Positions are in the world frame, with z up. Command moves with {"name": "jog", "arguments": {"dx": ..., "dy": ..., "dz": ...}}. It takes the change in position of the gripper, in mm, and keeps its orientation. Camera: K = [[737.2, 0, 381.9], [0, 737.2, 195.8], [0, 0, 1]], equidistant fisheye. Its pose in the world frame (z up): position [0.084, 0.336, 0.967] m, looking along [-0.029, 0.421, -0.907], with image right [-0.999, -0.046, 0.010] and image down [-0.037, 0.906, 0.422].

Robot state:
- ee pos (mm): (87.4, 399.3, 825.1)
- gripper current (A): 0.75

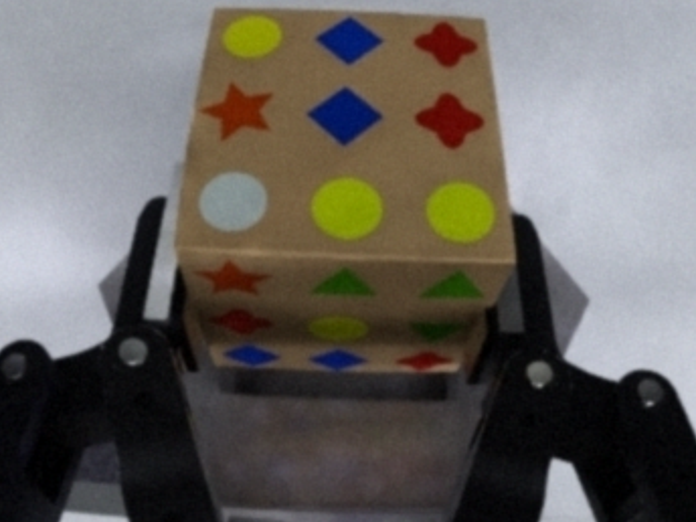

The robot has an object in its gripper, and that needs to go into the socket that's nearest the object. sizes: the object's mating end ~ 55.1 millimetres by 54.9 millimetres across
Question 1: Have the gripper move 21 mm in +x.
{"name": "jog", "arguments": {"dx": 21.0, "dy": 0.0, "dz": 0.0}}
